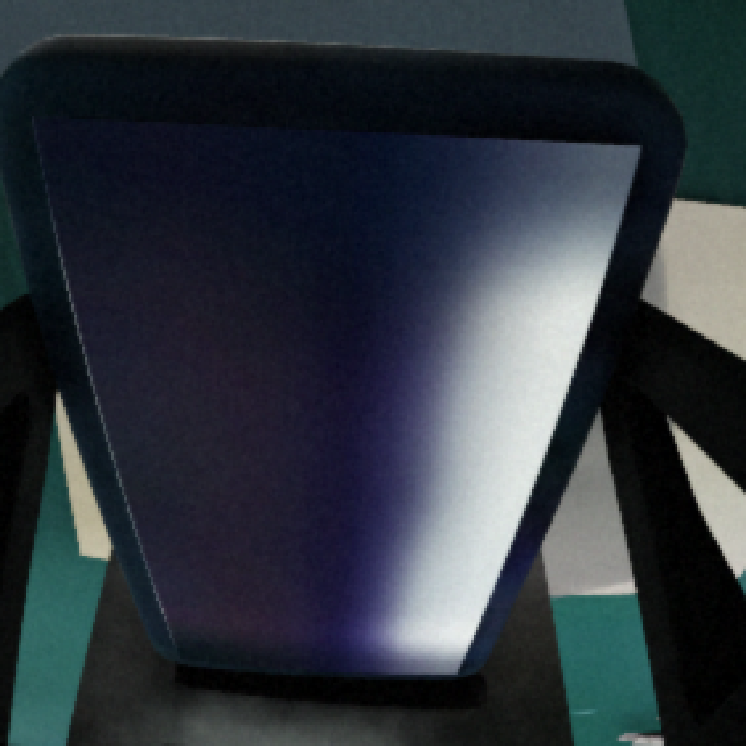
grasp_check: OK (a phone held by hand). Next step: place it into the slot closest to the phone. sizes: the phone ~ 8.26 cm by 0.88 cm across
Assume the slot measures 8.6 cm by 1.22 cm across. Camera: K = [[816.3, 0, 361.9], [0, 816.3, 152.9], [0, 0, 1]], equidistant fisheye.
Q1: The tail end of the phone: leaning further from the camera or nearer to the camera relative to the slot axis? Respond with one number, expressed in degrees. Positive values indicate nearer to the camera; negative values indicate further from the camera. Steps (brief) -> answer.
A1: Leading end at [318, 664]
50 mm back along its center line: [320, 581]
If it were straight, that would be at [351, 568]
The difference has a component of 21.4 px nearer to the camera
At about 3.9 px/mm, that's 21.4 / 3.9 = 5.5 mm
Its tail end leans asin(5.5 / 50) = 6° that way, so its leading end points further from the camera
=> +6
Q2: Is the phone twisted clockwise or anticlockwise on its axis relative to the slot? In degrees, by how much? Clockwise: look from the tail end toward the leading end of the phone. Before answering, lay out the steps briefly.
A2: Across its leading end, its midline runs from [177, 652] to [460, 666]
Matched to the slot, that would run from [177, 653] to [460, 666]
So it's rolled about 0°
=> 0°
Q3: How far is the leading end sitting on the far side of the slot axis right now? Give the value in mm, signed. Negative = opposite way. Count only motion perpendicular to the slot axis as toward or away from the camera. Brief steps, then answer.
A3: Leading end at [318, 664], slot at [331, 683]
Gap along the axis ≈ 12.1 mm
Pushed straight in, it lands at [312, 682]
Its miss has a component of 4.4 px nearer to the camera
Scale that way ≈ 3.19 px/mm
Offset = 4.4 / 3.19 = 1.4 mm
=> -1.4
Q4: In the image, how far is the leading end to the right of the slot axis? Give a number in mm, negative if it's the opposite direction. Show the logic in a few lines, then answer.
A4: Leading end at [318, 664], slot at [331, 683]
Gap along the axis ≈ 12.1 mm
Pushed straight in, it lands at [312, 682]
Its miss has a component of 18.4 px to the left
Scale that way ≈ 3.75 px/mm
Offset = 18.4 / 3.75 = 4.9 mm
=> -4.9
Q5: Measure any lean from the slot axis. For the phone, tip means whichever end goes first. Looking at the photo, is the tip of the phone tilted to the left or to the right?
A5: To the right.
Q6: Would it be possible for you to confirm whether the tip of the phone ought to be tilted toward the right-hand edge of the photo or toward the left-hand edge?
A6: It ought to be tilted toward the left-hand edge.
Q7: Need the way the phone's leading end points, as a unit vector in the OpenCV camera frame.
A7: [-0.05, 0.84, 0.55]
